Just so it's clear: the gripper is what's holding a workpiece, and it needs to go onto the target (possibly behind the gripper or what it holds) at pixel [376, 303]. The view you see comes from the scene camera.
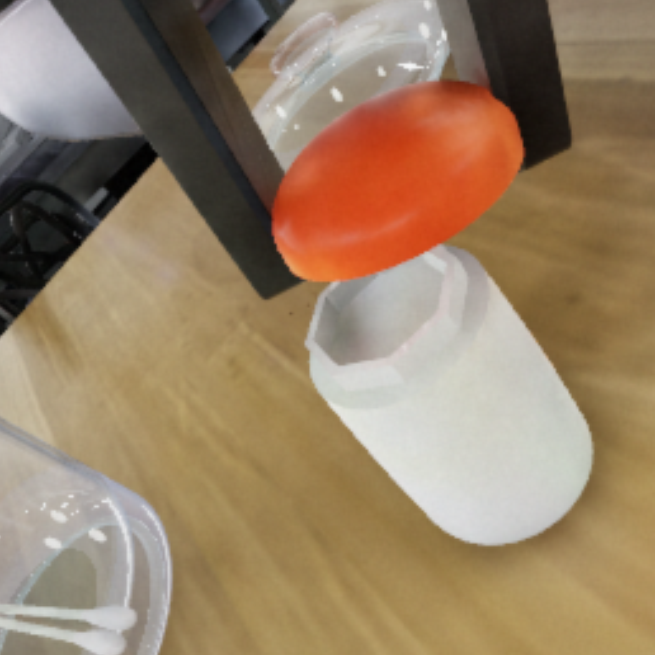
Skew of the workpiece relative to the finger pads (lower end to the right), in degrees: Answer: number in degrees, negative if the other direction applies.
0

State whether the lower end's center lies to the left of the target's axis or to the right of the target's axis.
right

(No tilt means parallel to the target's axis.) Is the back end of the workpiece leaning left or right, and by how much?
Right, 9°

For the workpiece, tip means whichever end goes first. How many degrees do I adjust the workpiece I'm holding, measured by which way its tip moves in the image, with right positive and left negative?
9°

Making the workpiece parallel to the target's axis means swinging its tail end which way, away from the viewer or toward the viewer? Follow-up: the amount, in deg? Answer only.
toward, 9°

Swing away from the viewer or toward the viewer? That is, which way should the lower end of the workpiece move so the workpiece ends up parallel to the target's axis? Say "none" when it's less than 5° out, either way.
away
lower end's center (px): [397, 203]
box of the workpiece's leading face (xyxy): [289, 131, 524, 283]
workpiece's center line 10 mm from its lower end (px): [361, 120]
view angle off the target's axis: 52°
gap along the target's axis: 11.4 mm
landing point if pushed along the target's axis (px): [438, 269]
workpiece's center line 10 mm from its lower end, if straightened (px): [352, 132]
